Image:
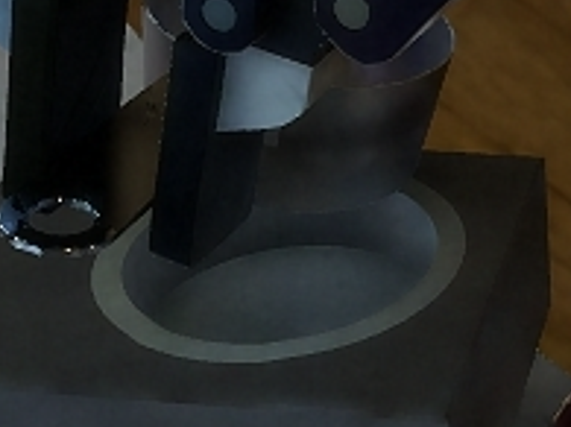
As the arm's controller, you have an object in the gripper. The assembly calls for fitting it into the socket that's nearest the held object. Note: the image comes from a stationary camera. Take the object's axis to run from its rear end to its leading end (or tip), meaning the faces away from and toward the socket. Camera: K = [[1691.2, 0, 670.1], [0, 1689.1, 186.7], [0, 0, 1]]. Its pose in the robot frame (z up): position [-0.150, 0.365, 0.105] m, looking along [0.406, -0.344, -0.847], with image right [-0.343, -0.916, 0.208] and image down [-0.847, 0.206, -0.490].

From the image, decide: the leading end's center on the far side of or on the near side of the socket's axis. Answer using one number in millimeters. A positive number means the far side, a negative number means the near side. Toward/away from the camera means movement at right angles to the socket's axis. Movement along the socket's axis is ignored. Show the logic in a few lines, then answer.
Leading end at [283, 143], socket at [281, 252]
Gap along the axis ≈ 7.9 mm
Pushed straight in, it lands at [287, 179]
Its miss has a component of 71.9 px to the far side
Scale that way ≈ 2.77 px/mm
Offset = 71.9 / 2.77 = 26.0 mm
Final answer: 26.0

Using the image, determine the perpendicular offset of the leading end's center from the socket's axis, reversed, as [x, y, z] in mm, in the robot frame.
[-21.6, 6.9, 13.1]

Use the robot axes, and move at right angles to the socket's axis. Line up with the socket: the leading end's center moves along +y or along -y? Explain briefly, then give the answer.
Move right ≈ -3.0 mm, along [-0.13, -0.99, 0.08]
Move to the far side ≈ -26.0 mm, along [0.85, -0.15, -0.51]
y: -3.0 × -0.99 + -26.0 × -0.15 = 6.9 mm
Final answer: +y

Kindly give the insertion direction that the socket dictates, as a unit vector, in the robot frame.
[-0.52, 0.00, -0.86]

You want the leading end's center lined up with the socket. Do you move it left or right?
Left

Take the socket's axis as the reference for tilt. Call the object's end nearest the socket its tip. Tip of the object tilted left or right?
Left

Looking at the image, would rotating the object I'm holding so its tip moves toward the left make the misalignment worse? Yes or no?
Yes

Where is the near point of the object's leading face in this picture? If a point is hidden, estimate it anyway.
[292, 215]

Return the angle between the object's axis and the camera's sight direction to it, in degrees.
61 degrees
